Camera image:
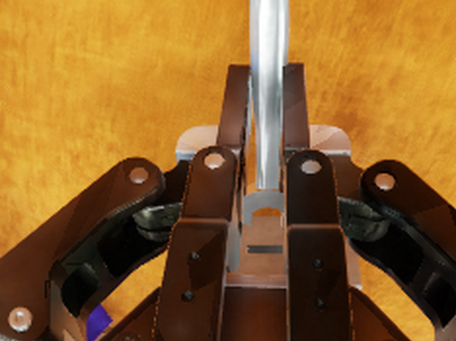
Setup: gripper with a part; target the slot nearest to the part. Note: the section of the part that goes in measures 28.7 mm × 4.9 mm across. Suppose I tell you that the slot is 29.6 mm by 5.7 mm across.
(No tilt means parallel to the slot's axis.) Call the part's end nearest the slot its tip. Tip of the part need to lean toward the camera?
Yes
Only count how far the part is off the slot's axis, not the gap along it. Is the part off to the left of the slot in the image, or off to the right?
It's off to the left.
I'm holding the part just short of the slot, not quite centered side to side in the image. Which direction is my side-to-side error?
Leftward.
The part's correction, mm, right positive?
3.7 mm
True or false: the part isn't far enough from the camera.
True
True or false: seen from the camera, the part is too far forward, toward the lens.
True
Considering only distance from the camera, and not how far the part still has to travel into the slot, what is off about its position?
It is too close to the camera
